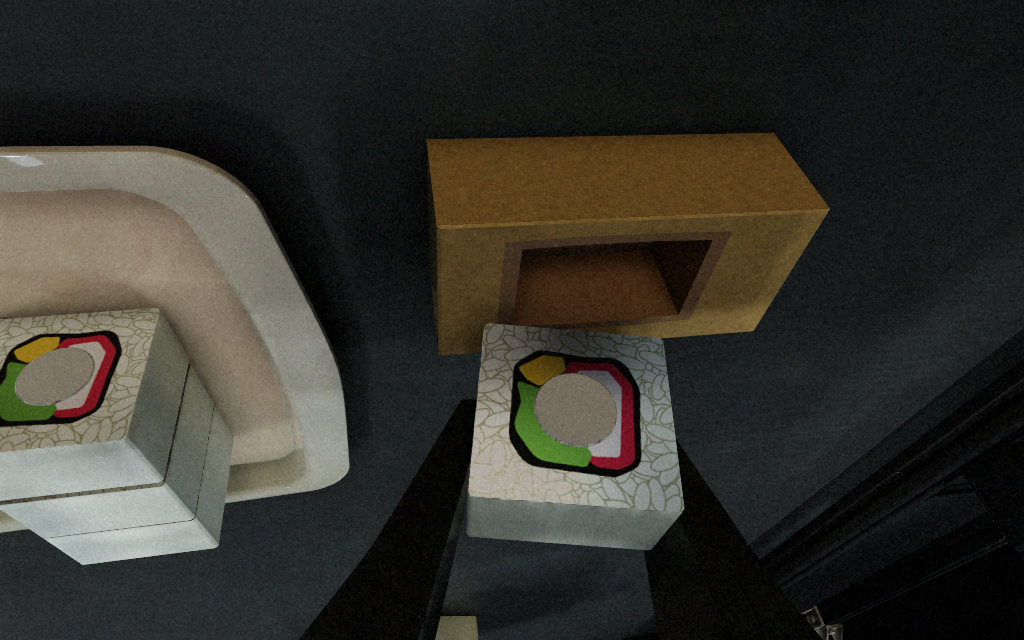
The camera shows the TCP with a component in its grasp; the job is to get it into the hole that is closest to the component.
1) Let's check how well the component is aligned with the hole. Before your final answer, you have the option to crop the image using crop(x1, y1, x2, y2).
crop(310, 40, 750, 480)
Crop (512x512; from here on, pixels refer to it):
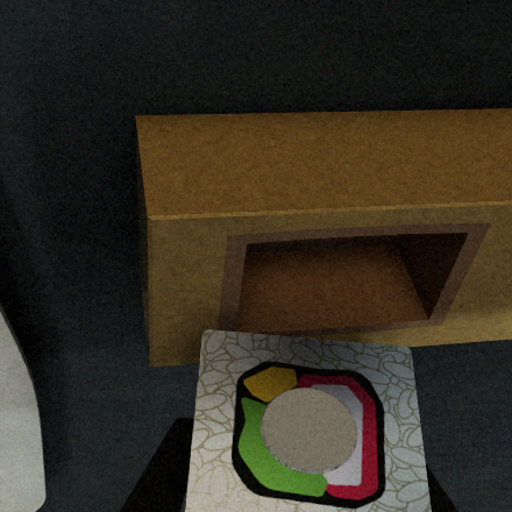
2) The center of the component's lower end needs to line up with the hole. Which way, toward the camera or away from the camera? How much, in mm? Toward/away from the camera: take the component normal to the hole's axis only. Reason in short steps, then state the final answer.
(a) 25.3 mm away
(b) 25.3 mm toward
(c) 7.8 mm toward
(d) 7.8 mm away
Leading end at (298, 370), hole at (346, 285)
Gap along the axis ≈ 10.3 mm
Pushed straight in, it lands at (287, 329)
Its miss has a component of 24.6 px away from the camera
Scale that way ≈ 3.16 px/mm
Offset = 24.6 / 3.16 = 7.8 mm
=> c
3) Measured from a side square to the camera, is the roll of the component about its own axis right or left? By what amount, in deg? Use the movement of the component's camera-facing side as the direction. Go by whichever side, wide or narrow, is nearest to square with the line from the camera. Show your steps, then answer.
Across its leading end, its midline runs from (200, 362) to (396, 378)
Square to the camera, that would run from (201, 370) to (398, 370)
So it's rolled about 9° right
=> Right, 9°
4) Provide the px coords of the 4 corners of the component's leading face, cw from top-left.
(202, 328), (411, 346), (382, 407), (198, 392)
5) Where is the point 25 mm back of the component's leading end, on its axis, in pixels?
(299, 492)
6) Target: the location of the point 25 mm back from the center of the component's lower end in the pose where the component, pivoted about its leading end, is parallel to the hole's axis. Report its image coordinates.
(330, 489)
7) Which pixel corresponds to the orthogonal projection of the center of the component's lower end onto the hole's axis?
(361, 327)
